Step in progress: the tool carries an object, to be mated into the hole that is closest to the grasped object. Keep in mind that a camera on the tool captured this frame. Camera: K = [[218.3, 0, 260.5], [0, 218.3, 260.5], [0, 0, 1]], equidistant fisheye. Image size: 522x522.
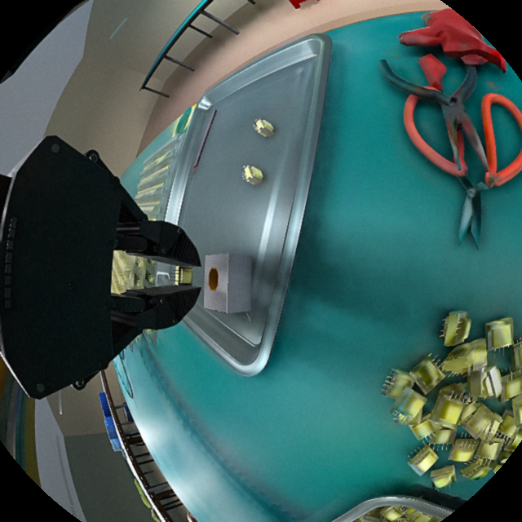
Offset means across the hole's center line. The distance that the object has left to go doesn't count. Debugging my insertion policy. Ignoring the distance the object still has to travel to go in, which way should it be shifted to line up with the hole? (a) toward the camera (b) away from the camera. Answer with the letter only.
a
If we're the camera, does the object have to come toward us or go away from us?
toward us
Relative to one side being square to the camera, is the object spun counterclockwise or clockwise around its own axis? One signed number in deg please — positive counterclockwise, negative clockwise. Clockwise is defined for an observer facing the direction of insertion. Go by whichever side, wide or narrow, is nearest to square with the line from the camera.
0
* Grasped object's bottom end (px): x=191, y=276
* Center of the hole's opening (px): x=213, y=279
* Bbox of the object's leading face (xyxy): [189, 266, 193, 286]
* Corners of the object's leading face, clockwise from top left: x=189, y=266, x=193, y=266, x=192, y=286, x=189, y=285
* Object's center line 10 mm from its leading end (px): x=181, y=275
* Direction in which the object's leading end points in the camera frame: [0.68, 0.08, 0.72]
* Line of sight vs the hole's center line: 57°
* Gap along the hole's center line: 20.1 mm
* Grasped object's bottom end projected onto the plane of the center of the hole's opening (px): x=209, y=277
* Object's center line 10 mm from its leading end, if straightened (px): x=181, y=275
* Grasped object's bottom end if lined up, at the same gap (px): x=194, y=278
